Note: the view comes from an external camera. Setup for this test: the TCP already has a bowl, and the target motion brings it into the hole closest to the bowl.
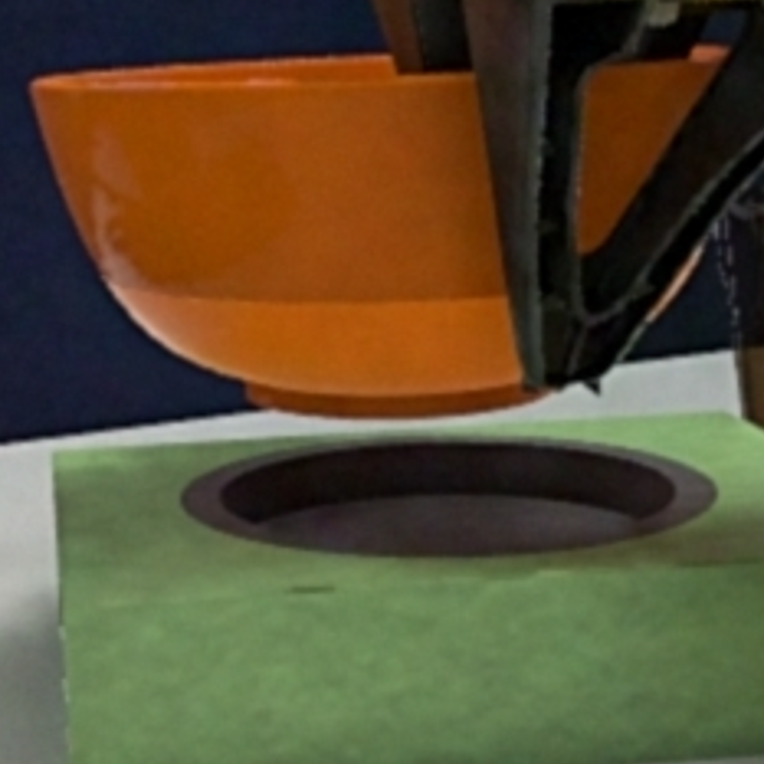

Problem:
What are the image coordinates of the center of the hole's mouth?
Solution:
(444, 488)
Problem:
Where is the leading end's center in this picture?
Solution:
(400, 388)
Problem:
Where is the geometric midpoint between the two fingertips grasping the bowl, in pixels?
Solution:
(534, 351)
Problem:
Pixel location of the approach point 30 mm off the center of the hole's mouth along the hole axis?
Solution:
(441, 326)
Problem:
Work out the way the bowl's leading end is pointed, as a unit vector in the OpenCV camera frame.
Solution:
[0.04, 0.99, 0.16]
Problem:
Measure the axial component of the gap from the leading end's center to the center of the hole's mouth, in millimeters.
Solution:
23.2 mm
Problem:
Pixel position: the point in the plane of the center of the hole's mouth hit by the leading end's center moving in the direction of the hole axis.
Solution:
(403, 521)
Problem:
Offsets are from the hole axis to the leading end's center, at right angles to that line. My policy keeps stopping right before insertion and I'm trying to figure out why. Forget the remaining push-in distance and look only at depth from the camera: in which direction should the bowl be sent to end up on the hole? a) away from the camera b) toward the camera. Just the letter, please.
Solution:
a
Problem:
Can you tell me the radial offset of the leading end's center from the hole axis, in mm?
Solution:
25.7 mm
